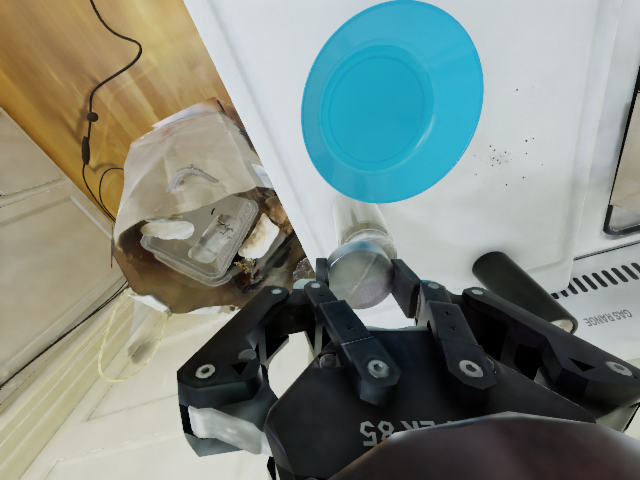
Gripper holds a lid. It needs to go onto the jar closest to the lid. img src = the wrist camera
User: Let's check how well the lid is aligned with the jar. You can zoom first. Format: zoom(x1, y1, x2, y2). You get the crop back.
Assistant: zoom(270, 160, 430, 320)
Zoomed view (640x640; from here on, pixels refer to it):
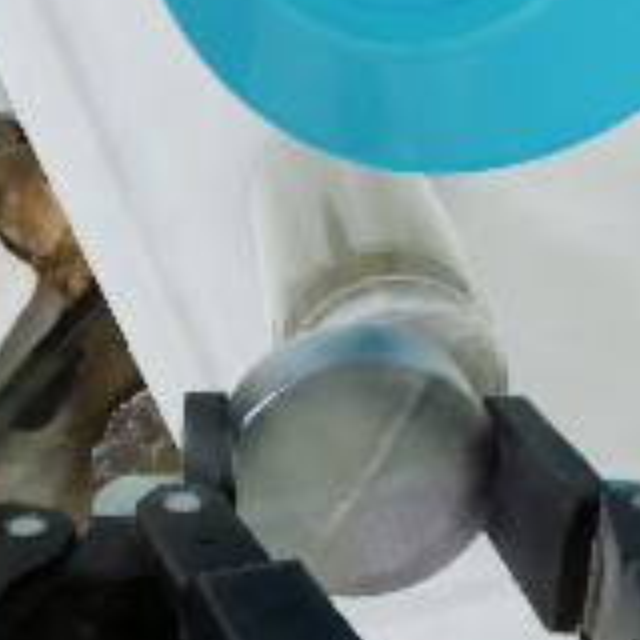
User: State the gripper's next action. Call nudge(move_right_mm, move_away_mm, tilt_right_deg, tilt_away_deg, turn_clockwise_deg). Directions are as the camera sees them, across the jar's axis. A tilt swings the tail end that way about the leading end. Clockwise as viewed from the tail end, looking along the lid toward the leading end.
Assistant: nudge(10.5, 0.0, -3, 8, 0)
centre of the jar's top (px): (400, 400)
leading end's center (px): (347, 441)
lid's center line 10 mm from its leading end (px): (357, 472)
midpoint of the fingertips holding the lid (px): (348, 442)
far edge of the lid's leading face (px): (377, 545)
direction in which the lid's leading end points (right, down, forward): [-0.02, -0.38, 0.92]
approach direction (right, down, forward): [-0.01, -0.52, 0.86]
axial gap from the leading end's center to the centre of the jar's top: 8 mm
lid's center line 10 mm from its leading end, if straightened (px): (356, 480)
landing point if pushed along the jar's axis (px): (341, 414)
